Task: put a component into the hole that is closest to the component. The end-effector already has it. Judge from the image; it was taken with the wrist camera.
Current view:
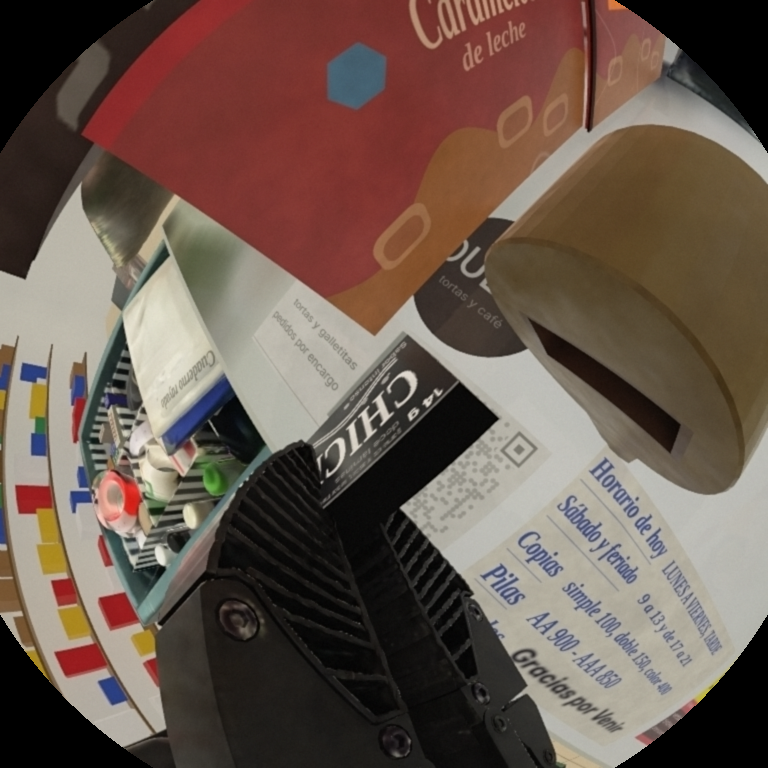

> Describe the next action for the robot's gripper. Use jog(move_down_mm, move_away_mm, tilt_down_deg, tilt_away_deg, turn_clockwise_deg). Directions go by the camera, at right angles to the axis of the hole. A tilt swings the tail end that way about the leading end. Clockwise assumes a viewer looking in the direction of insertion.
jog(23.4, -13.9, 0, 1, 14)
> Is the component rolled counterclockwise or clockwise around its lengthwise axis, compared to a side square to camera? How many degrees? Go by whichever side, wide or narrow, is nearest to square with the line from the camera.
Clockwise, 30°
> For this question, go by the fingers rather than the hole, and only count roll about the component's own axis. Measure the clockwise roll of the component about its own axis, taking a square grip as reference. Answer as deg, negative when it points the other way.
-12
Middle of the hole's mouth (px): [601, 380]
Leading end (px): [448, 366]
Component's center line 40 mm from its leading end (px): [330, 482]
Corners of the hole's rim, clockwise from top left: [527, 317], [681, 424], [670, 454], [547, 354]
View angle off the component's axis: 90°
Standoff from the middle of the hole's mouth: 17.4 mm
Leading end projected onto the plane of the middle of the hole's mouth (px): [502, 310]
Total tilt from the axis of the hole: 1°
